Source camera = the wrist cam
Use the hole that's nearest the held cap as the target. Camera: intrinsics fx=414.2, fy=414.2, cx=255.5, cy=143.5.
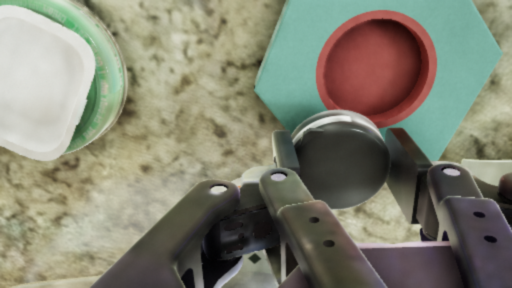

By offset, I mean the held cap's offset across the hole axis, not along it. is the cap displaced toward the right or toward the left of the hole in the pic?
toward the left
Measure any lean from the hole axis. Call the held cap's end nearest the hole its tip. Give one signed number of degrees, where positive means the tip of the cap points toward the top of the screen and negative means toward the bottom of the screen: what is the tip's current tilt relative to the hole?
9
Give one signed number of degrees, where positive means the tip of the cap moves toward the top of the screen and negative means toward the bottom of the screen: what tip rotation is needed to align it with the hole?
-9
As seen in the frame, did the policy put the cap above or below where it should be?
Below
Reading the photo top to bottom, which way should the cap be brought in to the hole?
Toward the top
